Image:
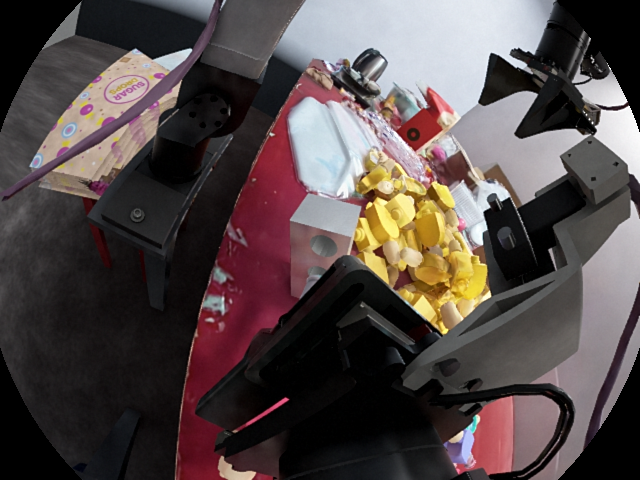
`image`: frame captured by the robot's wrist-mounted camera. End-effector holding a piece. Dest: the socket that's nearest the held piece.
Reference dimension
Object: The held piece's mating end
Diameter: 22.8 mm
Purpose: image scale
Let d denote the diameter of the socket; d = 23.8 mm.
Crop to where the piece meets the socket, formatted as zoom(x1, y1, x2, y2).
zoom(270, 230, 370, 330)
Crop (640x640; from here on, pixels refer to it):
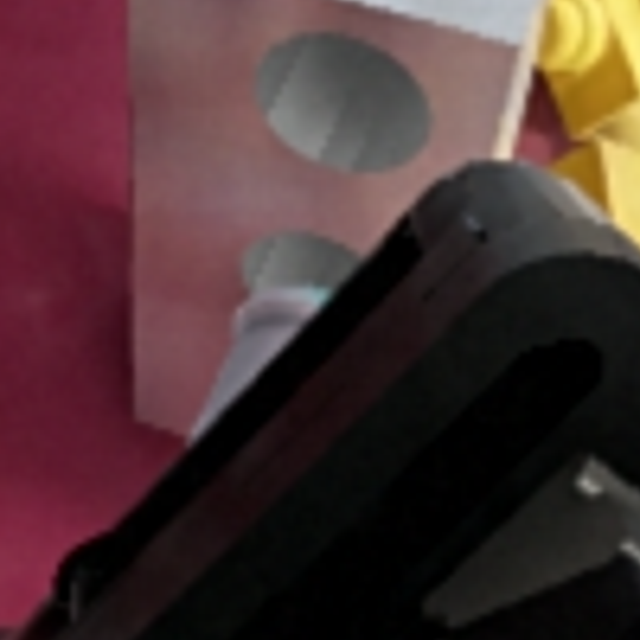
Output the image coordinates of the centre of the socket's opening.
[317, 288]
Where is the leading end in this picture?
[319, 337]
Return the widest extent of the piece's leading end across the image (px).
164 px
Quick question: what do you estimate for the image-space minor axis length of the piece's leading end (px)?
95 px
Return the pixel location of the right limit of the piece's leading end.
[396, 369]
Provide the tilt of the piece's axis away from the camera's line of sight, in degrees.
54.3°
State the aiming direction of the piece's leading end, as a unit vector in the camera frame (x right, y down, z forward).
[0.31, -0.63, 0.71]
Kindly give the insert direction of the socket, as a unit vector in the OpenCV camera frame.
[0.30, -0.64, 0.71]
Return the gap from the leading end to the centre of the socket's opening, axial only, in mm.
12.6 mm
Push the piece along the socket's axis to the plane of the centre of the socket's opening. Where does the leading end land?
[345, 271]
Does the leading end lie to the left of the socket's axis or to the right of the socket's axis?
Right
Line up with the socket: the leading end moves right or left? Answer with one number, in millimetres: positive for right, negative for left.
-2.9
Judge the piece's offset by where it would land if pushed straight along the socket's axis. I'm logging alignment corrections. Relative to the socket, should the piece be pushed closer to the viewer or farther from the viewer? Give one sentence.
It should be pushed farther from the viewer.
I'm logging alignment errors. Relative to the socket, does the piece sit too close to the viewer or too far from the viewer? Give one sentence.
It sits too close to the viewer.
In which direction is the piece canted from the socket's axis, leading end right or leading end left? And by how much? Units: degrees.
Right, 0.6°
